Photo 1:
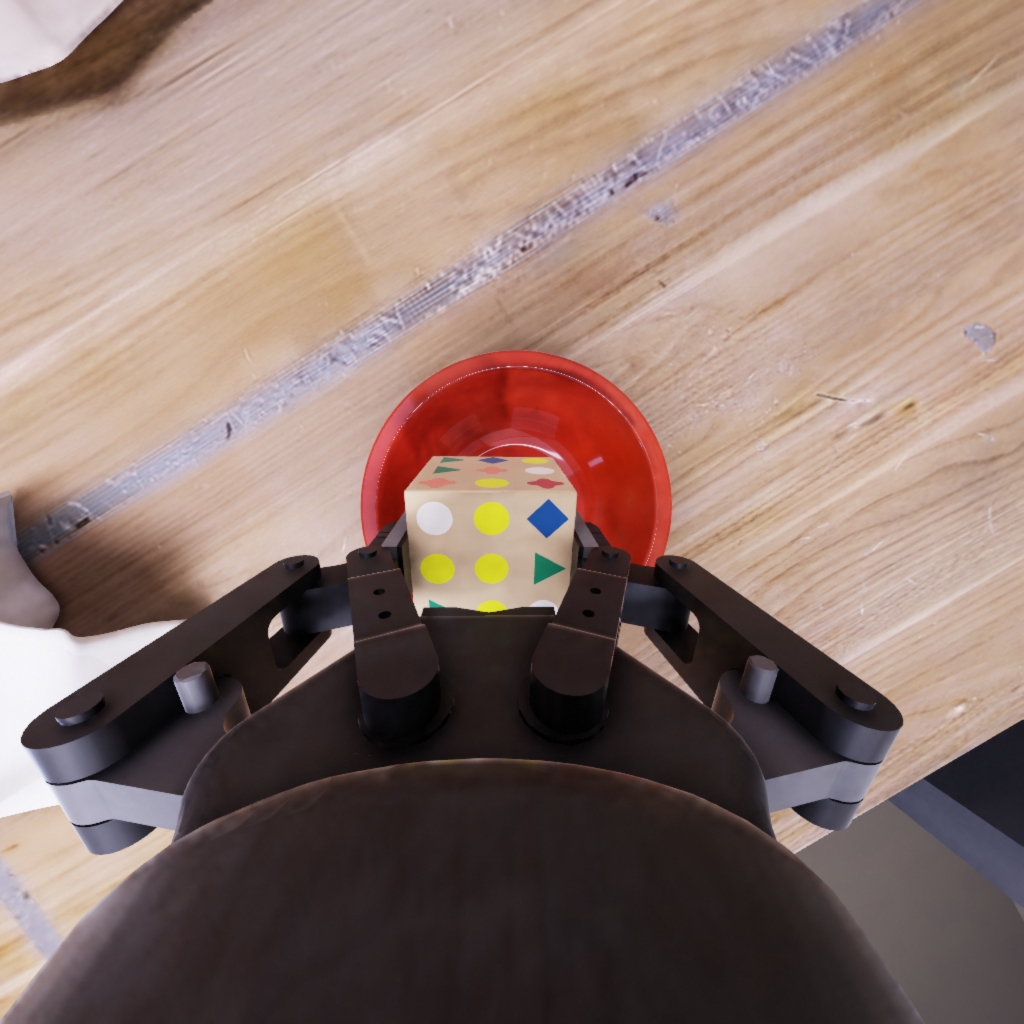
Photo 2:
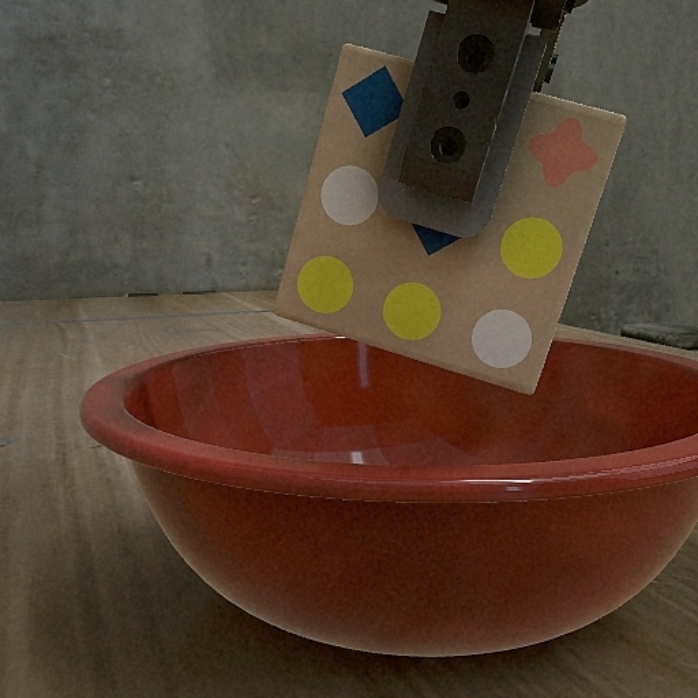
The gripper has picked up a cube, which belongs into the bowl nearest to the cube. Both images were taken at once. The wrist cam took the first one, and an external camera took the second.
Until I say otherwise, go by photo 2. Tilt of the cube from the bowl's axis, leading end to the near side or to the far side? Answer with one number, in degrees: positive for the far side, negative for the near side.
1
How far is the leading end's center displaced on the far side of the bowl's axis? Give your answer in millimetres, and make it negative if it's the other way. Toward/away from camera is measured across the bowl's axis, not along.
-13.1
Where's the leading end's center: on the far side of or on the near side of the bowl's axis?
Near side
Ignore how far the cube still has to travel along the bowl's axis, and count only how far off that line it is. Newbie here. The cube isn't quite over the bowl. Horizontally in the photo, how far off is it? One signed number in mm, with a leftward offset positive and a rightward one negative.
+0.7 mm
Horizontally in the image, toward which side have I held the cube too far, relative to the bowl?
The left.
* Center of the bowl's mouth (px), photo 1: [518, 510]
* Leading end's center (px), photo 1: [493, 512]
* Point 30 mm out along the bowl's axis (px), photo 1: [521, 514]
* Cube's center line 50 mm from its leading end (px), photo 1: [491, 560]
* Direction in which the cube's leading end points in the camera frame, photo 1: [-0.04, -0.34, 0.94]
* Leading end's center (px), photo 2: [413, 336]
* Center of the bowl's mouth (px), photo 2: [416, 375]
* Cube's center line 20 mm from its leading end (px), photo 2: [438, 256]
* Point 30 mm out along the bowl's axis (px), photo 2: [417, 258]
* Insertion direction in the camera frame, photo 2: [0.01, 0.99, 0.17]
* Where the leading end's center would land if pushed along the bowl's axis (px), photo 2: [413, 386]
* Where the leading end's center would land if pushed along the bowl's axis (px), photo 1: [493, 511]
